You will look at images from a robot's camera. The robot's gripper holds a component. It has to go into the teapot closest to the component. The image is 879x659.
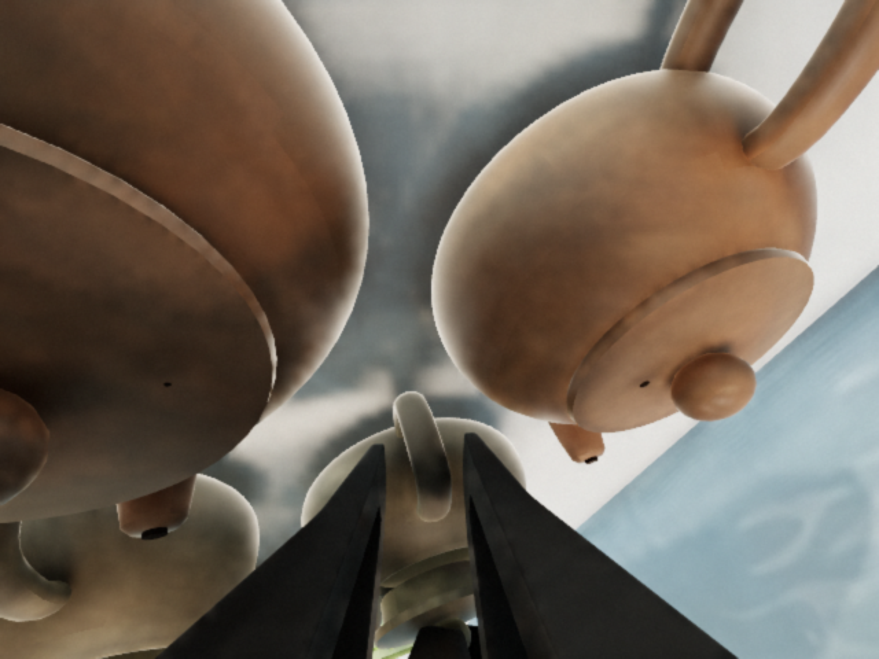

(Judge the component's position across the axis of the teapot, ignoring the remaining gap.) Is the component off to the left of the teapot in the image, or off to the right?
It's off to the left.

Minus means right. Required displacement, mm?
-2.3 mm
